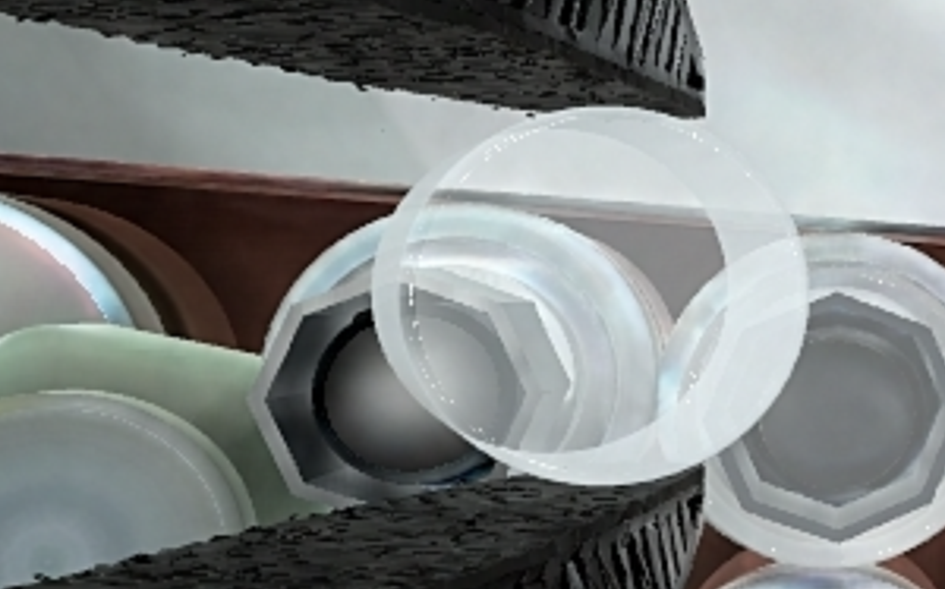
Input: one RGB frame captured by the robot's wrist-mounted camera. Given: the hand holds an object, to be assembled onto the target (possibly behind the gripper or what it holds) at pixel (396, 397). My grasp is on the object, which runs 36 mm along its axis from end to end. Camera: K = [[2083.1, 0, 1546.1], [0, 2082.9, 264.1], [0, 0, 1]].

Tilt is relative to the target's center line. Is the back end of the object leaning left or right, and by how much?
Right, 13°
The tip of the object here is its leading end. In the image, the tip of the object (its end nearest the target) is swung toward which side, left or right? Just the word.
left
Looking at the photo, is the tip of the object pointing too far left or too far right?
It's pointing too far left.
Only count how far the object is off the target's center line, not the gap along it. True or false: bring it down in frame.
True
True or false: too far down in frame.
False
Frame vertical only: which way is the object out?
Toward the top
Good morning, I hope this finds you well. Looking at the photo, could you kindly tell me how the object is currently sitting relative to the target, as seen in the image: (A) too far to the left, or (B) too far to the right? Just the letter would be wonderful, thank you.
B
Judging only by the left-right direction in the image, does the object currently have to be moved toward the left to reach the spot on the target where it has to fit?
Yes
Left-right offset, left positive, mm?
-15.5 mm
